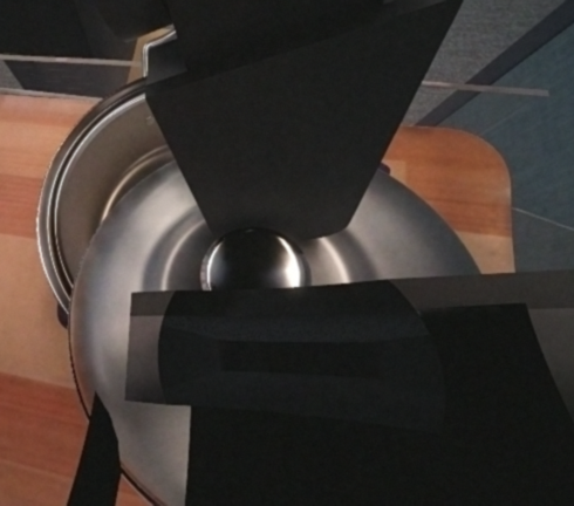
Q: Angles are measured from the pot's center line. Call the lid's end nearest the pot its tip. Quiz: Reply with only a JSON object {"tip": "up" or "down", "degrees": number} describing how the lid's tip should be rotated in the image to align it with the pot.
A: {"tip": "up", "degrees": 7}
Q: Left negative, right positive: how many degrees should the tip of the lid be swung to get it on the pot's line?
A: -8°
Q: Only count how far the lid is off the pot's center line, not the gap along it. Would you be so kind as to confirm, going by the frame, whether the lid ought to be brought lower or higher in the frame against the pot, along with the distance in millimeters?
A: Higher, 28.8 mm
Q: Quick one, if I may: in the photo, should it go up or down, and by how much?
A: Up, 28.8 mm
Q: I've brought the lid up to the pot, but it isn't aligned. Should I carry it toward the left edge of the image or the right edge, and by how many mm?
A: The left edge, 10.0 mm
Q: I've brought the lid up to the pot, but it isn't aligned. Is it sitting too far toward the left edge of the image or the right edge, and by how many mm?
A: The right edge, 10.0 mm
